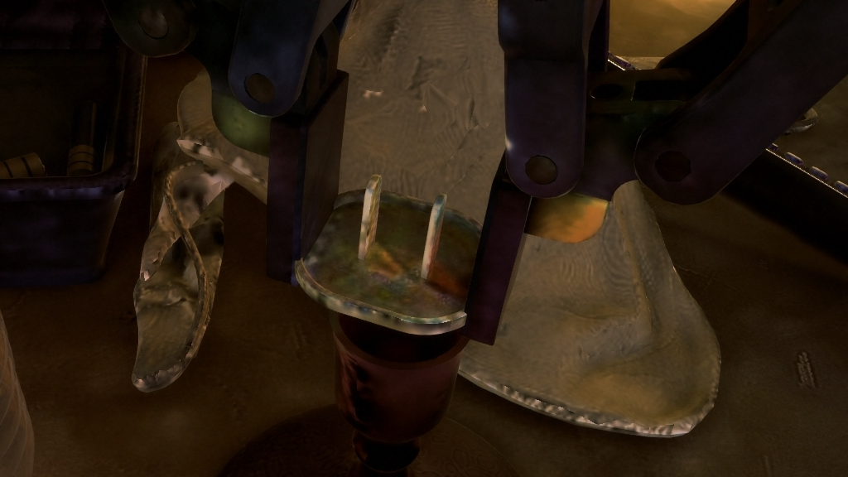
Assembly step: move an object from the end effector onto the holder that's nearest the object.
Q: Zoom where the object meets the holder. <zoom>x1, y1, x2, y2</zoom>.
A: <zoom>230, 120, 570, 460</zoom>
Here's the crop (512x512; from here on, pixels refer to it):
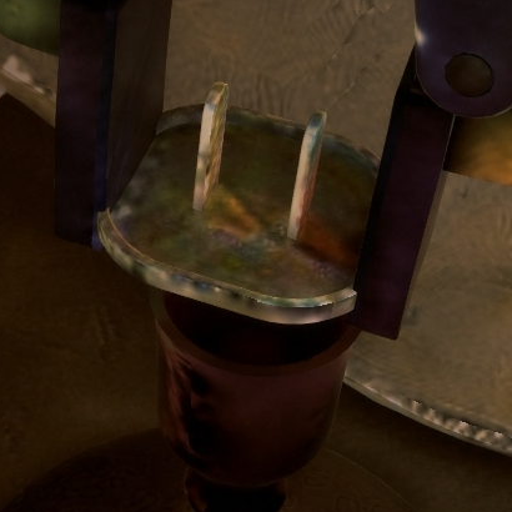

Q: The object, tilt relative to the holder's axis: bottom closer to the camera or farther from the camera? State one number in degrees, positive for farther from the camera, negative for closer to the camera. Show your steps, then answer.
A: Bottom at x=250, y=216
10 mm back along its center line: x=258, y=158
If it were straight, that would be at x=257, y=158
The difference has a component of 0.5 px closer to the camera
At about 5.18 px/mm, that's 0.5 / 5.18 = 0.1 mm
Its top leans asin(0.1 / 10) = 1° that way, so its bottom points farther from the camera
So: 1

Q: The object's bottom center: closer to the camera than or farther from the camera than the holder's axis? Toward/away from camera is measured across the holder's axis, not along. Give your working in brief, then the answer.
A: Bottom at x=250, y=216, holder at x=258, y=292
Gap along the axis ≈ 12.4 mm
Pushed straight on, it lands at x=242, y=284
Its miss has a component of 6.6 px farther from the camera
Scale that way ≈ 5.3 px/mm
Offset = 6.6 / 5.3 = 1.2 mm
So: Farther

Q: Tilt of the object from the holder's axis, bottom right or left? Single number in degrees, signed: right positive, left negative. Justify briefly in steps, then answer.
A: Bottom at x=250, y=216
10 mm back along its center line: x=258, y=158
If it were straight, that would be at x=257, y=158
The difference has a component of 1.6 px right
At about 8.01 px/mm, that's 1.6 / 8.01 = 0.2 mm
Its top leans asin(0.2 / 10) = 1° that way, so its bottom points left
So: -1

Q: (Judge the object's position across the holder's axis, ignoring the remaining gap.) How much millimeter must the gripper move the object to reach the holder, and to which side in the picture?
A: 2.3 mm to the right

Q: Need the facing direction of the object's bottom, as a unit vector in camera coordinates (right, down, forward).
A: [-0.12, 0.74, 0.66]
